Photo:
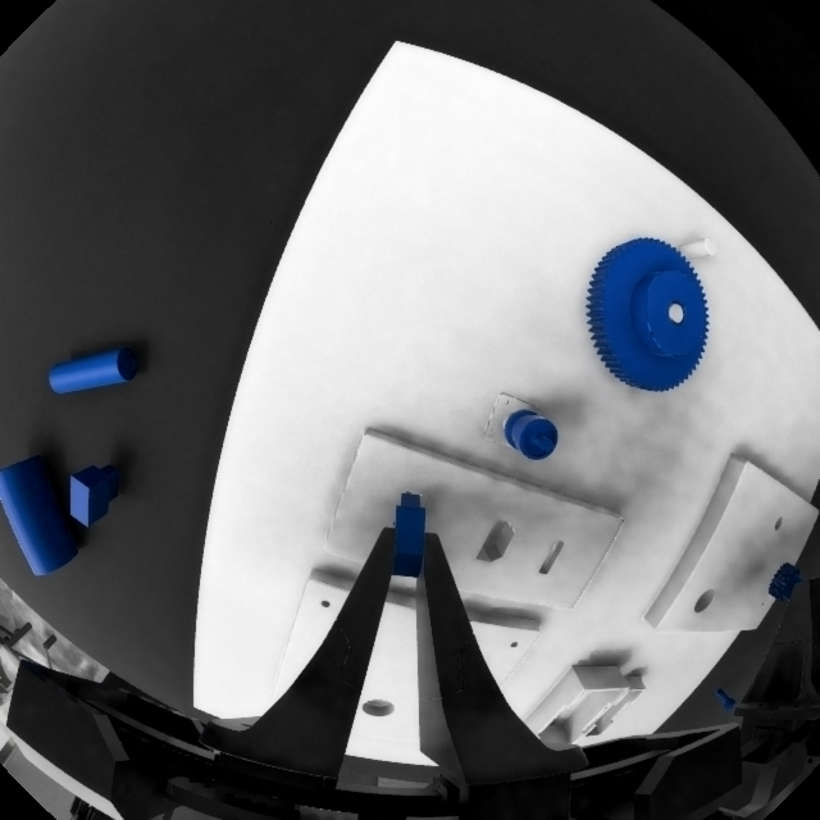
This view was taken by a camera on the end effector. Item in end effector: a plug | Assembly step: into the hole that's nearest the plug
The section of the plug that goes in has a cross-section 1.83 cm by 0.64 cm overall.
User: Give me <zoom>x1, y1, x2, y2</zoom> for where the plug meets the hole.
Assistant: <zoom>340, 460, 490, 610</zoom>
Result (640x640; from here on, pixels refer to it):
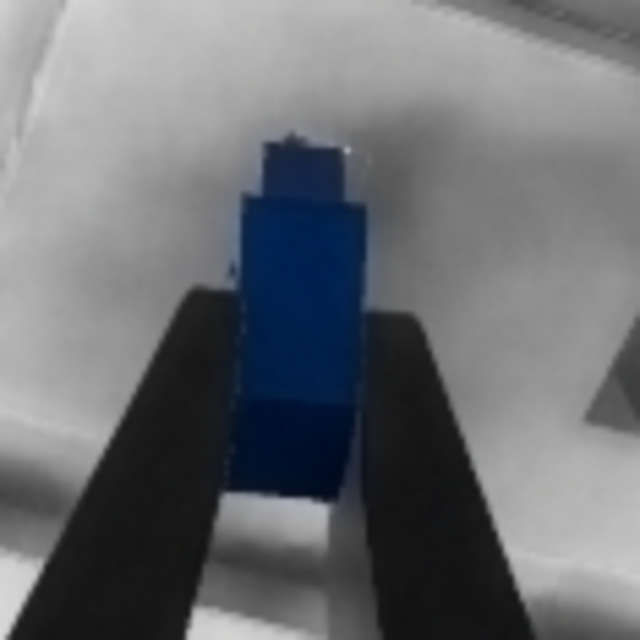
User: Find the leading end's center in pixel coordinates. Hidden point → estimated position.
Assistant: (292,235)
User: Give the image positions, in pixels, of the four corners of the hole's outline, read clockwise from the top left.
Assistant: (288,131), (372,159), (289,348), (208,323)
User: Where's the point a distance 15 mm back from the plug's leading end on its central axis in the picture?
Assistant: (289,350)
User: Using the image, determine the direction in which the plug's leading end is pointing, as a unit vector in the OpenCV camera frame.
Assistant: [0.01, -0.34, 0.94]
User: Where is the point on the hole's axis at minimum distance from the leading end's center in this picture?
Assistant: (290,256)
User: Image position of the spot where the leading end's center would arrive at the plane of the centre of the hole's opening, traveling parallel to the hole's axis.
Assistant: (291,223)
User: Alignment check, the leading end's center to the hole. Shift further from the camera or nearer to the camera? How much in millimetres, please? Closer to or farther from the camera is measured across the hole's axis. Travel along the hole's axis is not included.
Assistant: Further, 2 mm
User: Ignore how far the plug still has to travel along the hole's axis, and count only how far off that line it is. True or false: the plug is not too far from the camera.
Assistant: True
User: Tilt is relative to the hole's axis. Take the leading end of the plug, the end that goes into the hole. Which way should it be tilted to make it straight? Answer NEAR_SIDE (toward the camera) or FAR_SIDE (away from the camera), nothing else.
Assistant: FAR_SIDE
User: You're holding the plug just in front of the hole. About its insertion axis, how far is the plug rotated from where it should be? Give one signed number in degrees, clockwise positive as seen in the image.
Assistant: -15°
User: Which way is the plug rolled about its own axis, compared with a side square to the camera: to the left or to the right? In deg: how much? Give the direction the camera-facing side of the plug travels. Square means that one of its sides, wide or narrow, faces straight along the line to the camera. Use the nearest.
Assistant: Right, 5°
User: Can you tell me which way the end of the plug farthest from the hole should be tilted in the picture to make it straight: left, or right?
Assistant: Right
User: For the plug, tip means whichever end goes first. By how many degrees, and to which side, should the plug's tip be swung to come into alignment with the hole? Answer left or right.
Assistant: 4 degrees, left
